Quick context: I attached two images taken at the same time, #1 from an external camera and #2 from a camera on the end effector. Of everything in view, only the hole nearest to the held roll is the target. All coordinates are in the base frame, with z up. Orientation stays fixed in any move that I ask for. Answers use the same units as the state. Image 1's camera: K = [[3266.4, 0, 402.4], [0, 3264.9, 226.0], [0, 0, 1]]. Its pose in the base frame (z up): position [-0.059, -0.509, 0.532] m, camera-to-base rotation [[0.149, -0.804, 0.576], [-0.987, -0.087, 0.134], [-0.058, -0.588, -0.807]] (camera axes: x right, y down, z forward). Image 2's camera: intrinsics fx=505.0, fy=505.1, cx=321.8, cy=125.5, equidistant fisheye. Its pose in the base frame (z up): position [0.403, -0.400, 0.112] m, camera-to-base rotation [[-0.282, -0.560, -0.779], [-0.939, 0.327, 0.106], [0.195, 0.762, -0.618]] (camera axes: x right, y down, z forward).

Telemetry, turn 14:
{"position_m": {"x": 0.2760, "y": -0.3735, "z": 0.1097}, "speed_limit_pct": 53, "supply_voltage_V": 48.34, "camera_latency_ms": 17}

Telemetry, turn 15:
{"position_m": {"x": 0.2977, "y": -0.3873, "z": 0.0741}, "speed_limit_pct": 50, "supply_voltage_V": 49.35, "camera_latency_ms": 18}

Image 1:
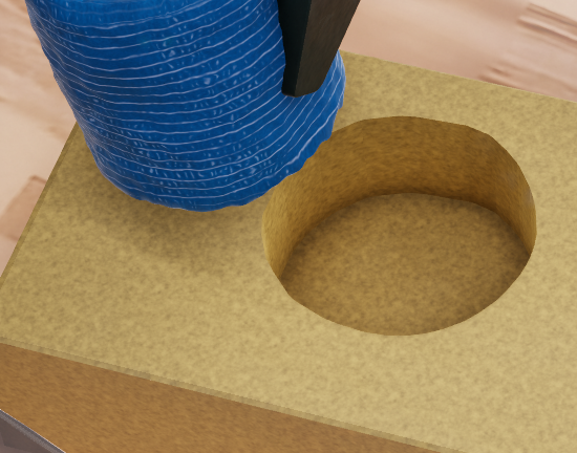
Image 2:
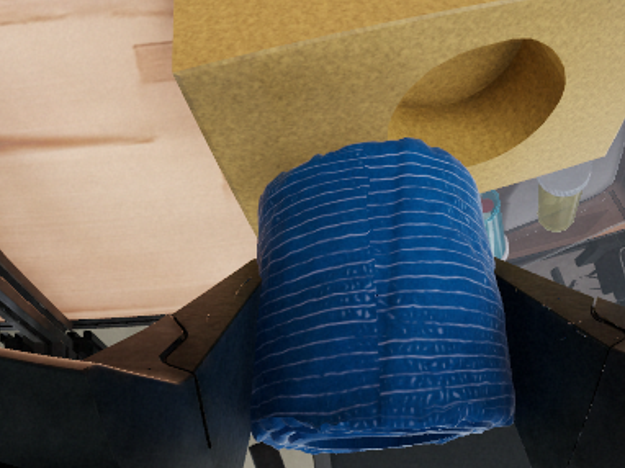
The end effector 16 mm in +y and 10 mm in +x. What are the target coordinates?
{"x": 0.3077, "y": -0.3713, "z": 0.0741}
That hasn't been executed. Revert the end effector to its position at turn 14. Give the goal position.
{"x": 0.2760, "y": -0.3735, "z": 0.1097}
